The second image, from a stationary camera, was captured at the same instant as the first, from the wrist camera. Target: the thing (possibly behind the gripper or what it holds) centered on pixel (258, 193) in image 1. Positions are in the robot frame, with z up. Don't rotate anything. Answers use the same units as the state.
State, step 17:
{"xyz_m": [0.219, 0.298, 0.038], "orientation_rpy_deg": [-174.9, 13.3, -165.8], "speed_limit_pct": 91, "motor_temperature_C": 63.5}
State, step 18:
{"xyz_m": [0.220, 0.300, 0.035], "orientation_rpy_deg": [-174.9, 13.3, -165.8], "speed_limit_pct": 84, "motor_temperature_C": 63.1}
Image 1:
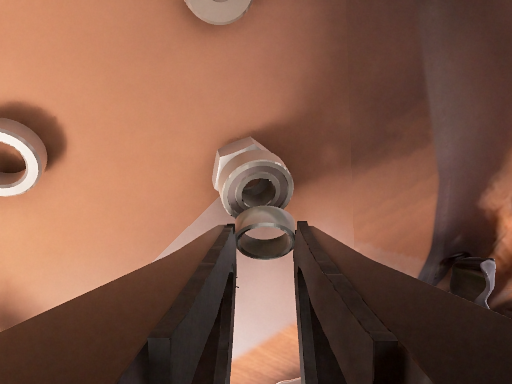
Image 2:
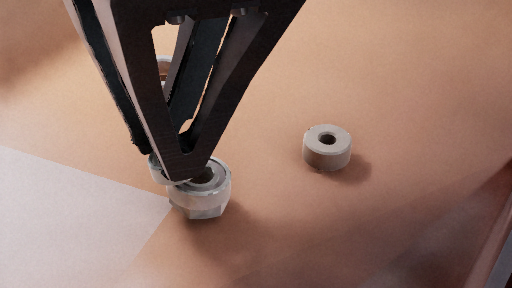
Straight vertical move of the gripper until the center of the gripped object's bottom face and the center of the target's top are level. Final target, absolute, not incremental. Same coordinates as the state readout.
[0.220, 0.300, 0.031]

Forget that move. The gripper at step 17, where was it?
[0.219, 0.298, 0.038]
